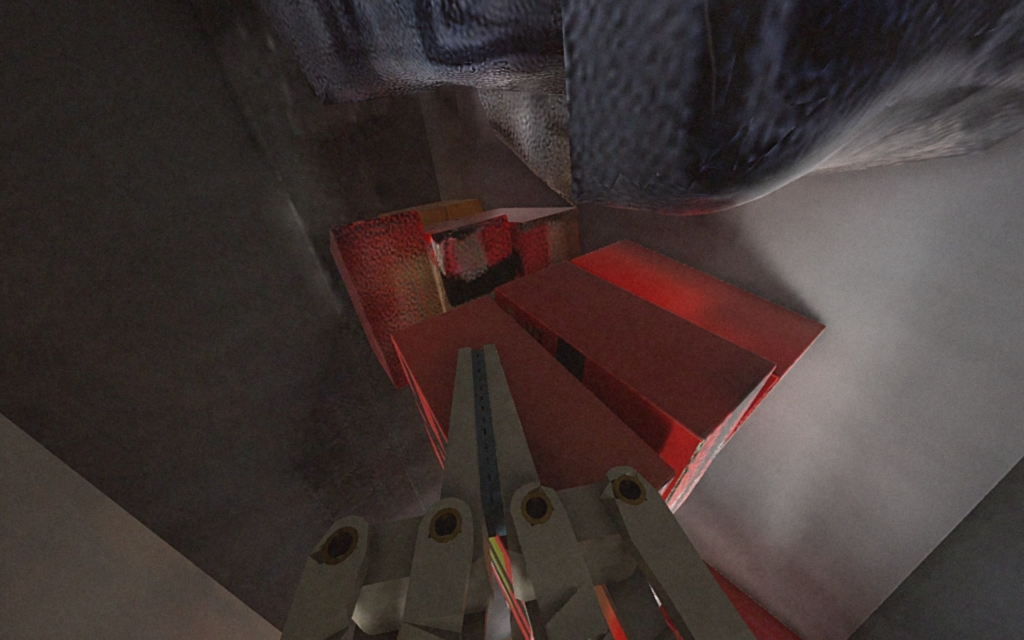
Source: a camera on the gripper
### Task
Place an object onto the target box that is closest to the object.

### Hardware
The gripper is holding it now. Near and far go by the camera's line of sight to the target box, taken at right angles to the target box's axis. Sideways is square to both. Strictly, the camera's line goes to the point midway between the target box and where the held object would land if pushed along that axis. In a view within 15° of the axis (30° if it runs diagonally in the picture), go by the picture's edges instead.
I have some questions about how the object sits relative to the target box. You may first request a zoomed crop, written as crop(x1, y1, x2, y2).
crop(420, 100, 900, 580)
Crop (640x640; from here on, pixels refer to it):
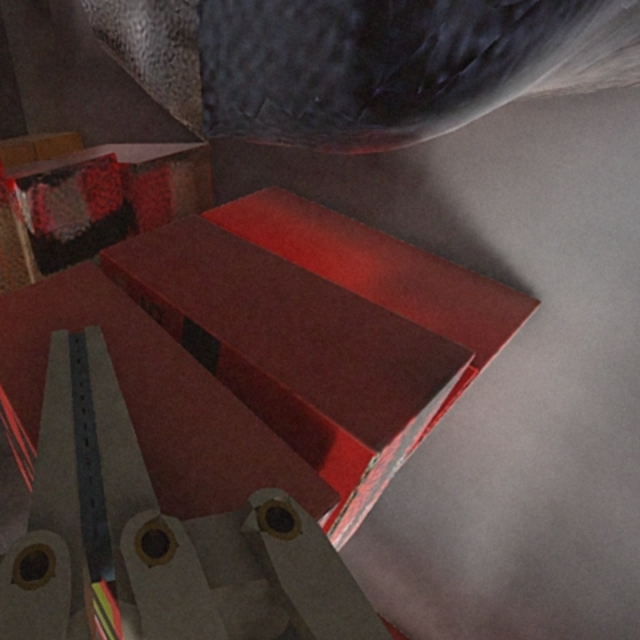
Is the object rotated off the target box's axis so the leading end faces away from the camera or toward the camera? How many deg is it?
3° toward
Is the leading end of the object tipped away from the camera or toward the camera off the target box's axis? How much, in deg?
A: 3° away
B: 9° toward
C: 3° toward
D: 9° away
C
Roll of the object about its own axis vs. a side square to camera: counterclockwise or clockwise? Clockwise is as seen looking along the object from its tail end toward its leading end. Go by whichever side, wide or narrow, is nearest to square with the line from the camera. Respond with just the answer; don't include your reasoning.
Counterclockwise
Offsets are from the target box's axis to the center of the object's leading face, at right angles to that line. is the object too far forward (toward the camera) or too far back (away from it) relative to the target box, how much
too far back, 5.9 mm
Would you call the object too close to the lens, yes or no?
No
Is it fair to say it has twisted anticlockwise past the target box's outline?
No
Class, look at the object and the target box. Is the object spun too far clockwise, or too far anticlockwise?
clockwise
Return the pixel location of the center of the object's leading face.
[173, 440]
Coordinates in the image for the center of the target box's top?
[185, 430]
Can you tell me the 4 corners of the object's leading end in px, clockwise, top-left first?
[90, 259], [344, 495], [257, 625], [106, 419]
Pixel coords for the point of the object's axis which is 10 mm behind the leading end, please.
[153, 453]
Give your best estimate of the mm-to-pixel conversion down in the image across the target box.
2.6
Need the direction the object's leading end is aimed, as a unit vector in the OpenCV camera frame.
[0.84, -0.37, 0.41]
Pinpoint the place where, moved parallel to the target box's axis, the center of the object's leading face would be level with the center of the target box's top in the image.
[181, 434]
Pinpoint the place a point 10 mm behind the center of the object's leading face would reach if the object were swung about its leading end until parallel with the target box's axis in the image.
[154, 453]
